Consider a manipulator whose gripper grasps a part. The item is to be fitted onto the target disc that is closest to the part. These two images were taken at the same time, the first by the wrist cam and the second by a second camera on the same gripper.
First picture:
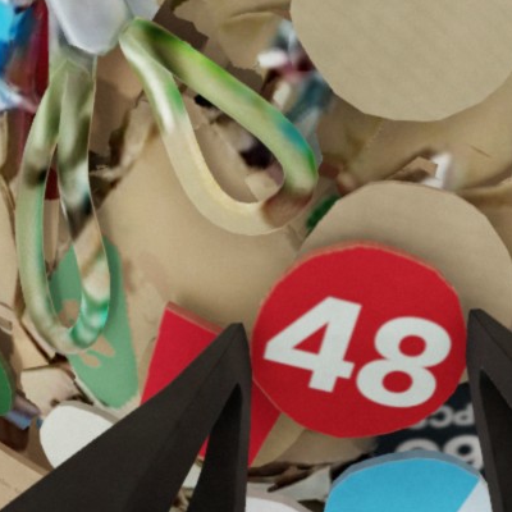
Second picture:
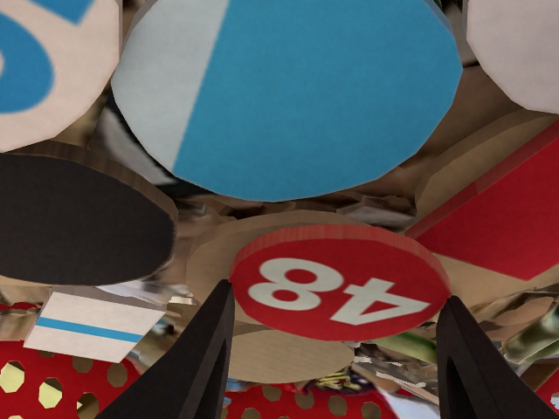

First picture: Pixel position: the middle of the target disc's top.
(405, 301)
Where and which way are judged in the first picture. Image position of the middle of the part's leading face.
(357, 346)
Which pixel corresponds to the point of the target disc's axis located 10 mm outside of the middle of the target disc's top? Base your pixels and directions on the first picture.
(405, 320)
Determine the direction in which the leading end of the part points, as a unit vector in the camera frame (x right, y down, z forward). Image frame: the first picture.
[-0.05, -0.42, 0.91]
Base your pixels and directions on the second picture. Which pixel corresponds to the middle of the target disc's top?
(290, 282)
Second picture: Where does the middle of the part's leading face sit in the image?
(338, 284)
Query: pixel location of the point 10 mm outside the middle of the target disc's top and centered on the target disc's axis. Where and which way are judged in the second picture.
(291, 315)
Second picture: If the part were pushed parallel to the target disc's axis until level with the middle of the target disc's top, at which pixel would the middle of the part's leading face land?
(336, 264)
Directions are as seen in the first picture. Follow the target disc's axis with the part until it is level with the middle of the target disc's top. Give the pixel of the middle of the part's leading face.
(359, 334)
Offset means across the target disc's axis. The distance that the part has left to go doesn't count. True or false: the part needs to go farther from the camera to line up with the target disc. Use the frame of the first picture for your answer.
False
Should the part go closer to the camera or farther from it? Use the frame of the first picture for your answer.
Closer
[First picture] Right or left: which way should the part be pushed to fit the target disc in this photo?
It should be pushed to the right.
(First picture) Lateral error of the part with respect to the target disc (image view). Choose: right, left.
Left
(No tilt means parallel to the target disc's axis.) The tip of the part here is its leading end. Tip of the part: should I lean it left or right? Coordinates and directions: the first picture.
Right.
